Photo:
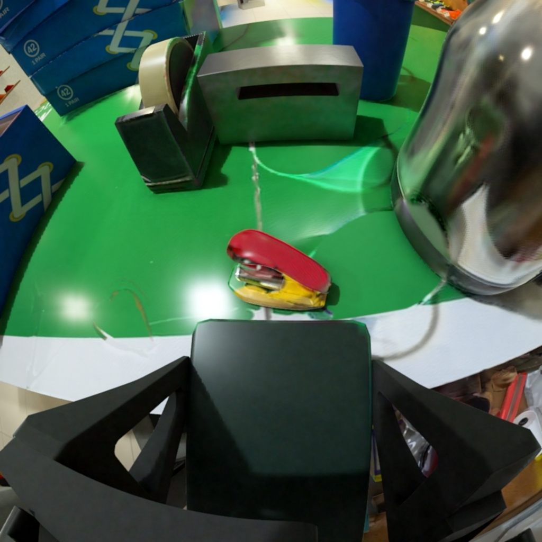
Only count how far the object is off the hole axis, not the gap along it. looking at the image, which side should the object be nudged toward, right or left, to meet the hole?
right
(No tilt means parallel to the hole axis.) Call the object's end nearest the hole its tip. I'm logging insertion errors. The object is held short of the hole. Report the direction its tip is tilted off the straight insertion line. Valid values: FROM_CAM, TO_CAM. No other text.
FROM_CAM
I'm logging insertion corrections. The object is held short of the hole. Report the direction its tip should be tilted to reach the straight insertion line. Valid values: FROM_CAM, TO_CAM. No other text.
TO_CAM
